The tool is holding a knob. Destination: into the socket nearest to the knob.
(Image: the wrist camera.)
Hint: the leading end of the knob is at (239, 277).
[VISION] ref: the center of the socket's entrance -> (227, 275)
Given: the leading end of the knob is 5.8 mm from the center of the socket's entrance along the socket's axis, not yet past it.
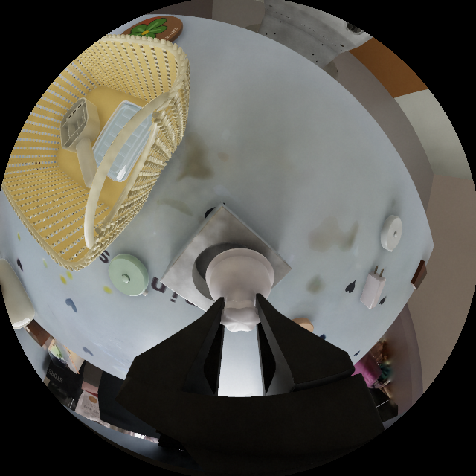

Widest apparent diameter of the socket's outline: 70 px
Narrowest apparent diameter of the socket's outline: 60 px
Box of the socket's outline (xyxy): [192, 241, 261, 302]
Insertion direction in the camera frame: [-0.13, -0.29, 0.95]
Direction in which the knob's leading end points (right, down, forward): [0.01, -0.41, 0.91]
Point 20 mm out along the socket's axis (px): (229, 289)
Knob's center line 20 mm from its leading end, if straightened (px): (244, 292)
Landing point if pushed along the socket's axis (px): (238, 273)
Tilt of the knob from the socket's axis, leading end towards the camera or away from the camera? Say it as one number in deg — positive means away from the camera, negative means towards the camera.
-6
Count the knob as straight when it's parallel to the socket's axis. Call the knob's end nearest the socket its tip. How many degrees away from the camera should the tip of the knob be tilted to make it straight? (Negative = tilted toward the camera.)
6°
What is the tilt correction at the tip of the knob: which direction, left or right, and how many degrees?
Left, 9°
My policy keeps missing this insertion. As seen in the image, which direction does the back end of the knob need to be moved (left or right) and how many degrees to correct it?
Right, 9 degrees
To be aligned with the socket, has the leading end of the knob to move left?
Yes
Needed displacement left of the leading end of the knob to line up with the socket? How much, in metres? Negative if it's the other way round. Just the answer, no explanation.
0.009
